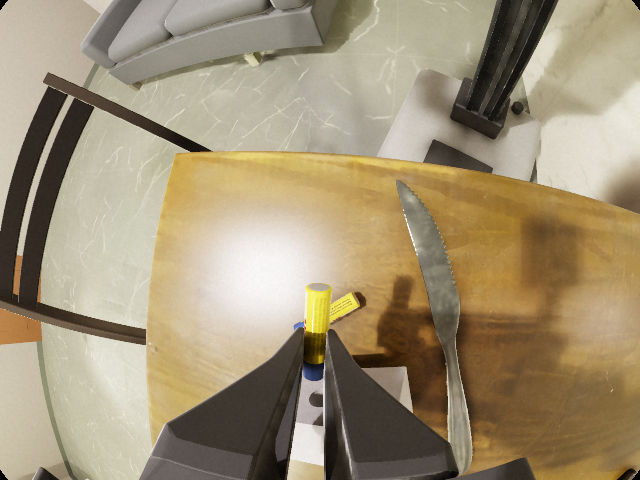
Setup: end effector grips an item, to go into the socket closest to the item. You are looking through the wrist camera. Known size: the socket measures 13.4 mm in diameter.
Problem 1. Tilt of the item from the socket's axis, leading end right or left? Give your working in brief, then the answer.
Leading end at [313, 376]
30 mm back along its center line: [317, 319]
If it were straight, that would be at [292, 321]
The difference has a component of 23.8 px right
At about 2.49 px/mm, that's 23.8 / 2.49 = 9.6 mm
Its tail end leans asin(9.6 / 30) = 19° that way, so its leading end points left
Final answer: left

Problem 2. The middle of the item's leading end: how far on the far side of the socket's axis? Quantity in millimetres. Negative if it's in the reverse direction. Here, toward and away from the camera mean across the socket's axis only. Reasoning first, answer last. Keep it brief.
Leading end at [313, 376], socket at [322, 397]
Gap along the axis ≈ 14.5 mm
Pushed straight in, it lands at [322, 397]
Its miss has a component of 0.0 px away from the camera
Scale that way ≈ 1.37 px/mm
Offset = 0.0 / 1.37 = 0.0 mm
Final answer: 0.0

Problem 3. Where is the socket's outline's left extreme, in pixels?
[309, 402]

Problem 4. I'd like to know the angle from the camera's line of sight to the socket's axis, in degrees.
47

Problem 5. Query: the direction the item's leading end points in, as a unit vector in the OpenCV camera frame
[-0.05, 0.98, 0.21]
